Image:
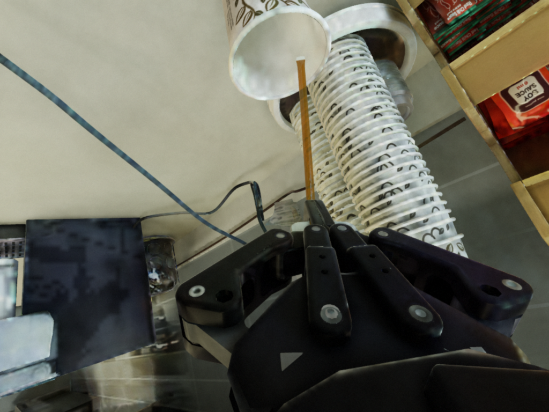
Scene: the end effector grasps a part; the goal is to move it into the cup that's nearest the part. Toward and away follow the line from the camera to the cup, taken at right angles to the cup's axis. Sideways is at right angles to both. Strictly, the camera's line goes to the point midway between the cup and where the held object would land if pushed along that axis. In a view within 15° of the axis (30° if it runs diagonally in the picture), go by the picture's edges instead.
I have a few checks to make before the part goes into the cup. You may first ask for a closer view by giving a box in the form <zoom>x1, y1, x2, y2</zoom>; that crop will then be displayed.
<zoom>200, 0, 420, 220</zoom>
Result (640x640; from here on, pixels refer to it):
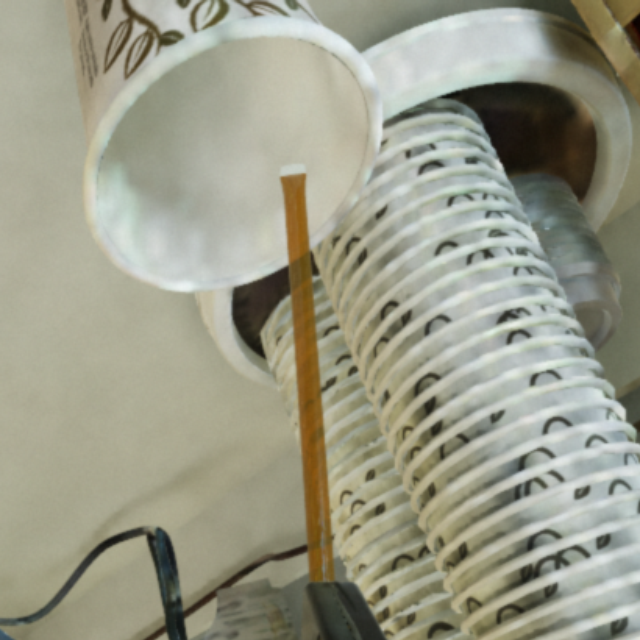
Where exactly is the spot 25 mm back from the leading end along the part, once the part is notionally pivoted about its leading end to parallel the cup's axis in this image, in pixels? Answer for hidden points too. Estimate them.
(319, 232)
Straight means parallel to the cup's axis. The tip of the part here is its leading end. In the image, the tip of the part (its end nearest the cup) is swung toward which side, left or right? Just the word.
right
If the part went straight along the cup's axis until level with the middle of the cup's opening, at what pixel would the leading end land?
(288, 154)
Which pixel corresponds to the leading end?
(292, 164)
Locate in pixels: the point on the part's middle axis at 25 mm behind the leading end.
(297, 236)
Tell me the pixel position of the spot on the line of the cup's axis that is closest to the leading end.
(239, 193)
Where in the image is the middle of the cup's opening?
(235, 183)
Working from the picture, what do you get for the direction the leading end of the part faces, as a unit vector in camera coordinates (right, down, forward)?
[-0.03, -0.96, 0.28]
